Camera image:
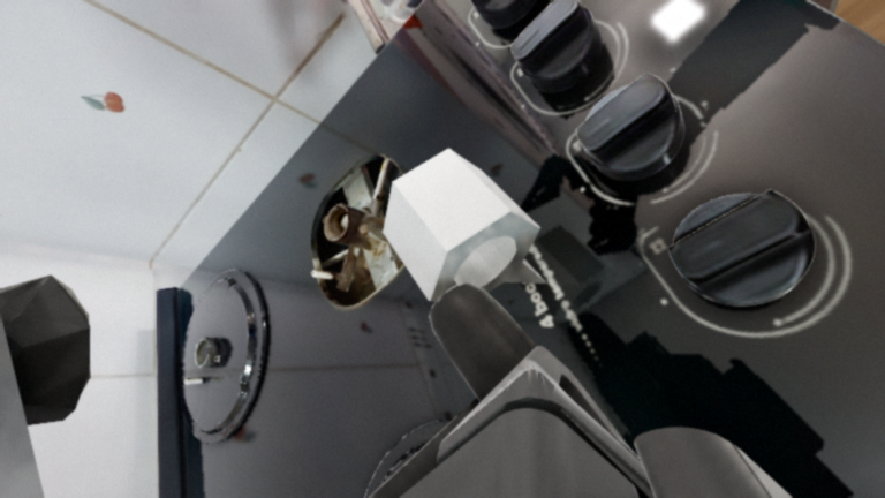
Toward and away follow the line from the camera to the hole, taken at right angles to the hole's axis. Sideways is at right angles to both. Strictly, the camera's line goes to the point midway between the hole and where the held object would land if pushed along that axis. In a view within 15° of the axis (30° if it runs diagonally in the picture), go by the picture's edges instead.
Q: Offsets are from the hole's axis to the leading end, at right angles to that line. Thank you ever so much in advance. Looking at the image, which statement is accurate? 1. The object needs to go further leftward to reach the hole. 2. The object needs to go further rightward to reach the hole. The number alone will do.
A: 2
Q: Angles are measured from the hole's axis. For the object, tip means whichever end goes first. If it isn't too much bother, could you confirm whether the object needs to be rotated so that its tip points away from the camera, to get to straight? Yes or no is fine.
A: Yes
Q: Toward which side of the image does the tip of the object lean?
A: Left
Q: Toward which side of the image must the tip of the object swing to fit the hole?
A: Right
